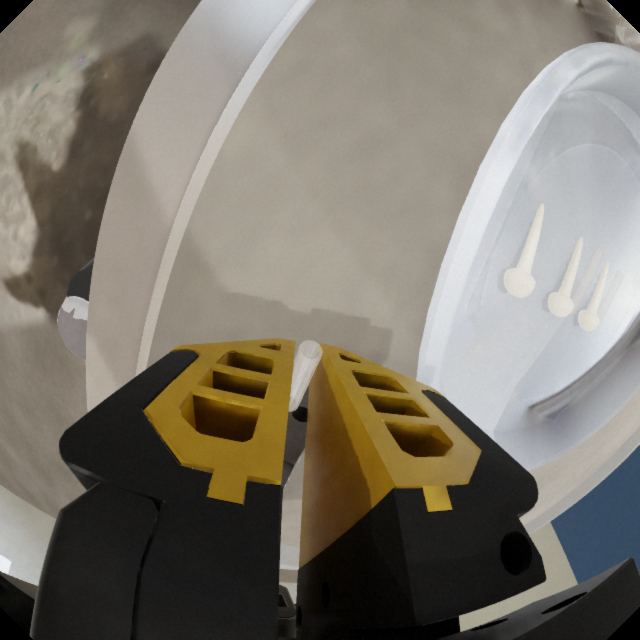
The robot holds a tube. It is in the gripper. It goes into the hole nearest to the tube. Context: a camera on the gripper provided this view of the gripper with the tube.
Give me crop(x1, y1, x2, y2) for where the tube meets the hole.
crop(230, 320, 340, 430)
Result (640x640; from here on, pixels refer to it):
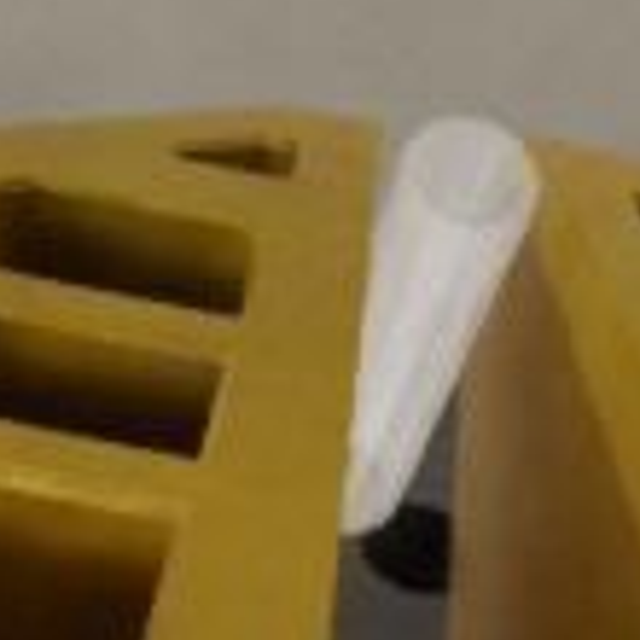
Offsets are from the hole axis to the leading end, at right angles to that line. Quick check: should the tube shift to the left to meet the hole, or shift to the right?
It should shift to the right.
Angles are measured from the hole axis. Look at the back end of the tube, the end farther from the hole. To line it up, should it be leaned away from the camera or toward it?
Away
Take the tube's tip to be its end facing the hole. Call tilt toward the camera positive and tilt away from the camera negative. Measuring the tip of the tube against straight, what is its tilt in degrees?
-23°
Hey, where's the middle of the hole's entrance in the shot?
[418, 548]
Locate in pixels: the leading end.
[347, 484]
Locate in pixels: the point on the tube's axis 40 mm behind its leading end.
[465, 188]
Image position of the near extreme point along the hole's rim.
[404, 590]
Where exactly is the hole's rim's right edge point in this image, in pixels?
[476, 568]
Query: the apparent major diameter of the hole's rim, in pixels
123 px
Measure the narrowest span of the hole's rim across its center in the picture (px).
86 px
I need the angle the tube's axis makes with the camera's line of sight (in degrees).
22°
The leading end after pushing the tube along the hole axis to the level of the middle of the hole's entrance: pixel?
[334, 522]
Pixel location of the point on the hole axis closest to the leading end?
[433, 511]
